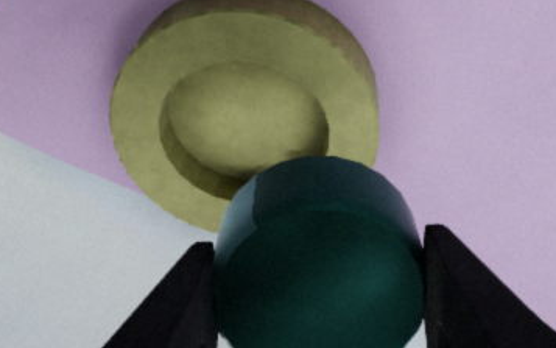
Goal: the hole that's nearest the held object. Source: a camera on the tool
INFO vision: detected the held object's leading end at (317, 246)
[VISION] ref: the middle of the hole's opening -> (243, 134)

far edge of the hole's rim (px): (233, 201)
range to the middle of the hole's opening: 16.0 cm
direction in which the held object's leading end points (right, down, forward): [-0.05, -0.31, 0.95]

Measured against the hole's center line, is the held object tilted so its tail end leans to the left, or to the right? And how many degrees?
3° right

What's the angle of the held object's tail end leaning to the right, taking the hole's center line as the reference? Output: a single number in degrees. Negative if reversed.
+3

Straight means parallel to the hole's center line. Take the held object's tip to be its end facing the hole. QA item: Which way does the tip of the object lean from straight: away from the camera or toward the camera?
The tip leans 10° away from the camera.

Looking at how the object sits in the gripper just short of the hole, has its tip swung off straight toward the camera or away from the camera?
Its tip has swung 10° away from the camera.

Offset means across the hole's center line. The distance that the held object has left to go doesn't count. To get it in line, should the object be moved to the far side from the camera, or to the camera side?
To the far side from the camera, 6.0 mm.
